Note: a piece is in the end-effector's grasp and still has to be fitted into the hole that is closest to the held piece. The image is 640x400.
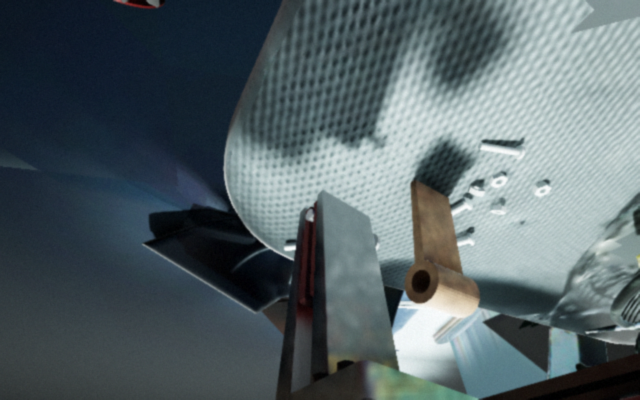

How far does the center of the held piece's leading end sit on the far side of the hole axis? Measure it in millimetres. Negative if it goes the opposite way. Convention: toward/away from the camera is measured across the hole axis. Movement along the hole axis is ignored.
+9.3
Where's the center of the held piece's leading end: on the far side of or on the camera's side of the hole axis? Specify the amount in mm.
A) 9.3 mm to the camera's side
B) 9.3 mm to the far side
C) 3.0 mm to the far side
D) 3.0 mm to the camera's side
B
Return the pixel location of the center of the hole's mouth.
[420, 281]
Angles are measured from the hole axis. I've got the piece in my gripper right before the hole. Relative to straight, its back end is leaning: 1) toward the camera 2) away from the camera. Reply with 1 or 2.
1
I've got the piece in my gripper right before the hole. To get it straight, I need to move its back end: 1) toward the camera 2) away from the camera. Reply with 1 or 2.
2
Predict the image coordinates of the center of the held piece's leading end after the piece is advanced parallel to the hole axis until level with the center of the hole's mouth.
[411, 259]
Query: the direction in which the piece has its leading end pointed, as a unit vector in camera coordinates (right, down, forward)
[0.80, 0.39, 0.46]
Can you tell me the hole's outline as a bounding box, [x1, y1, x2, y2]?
[411, 269, 430, 293]
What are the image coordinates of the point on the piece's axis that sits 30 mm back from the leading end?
[319, 218]
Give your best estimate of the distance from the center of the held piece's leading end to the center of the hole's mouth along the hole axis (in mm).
21.8 mm
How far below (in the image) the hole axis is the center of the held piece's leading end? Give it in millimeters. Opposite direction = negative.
-7.7
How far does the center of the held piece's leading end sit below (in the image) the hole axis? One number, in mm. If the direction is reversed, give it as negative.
-7.7
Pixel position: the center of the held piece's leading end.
[375, 244]
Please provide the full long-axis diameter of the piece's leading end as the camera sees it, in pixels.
18 px
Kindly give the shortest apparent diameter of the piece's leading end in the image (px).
12 px
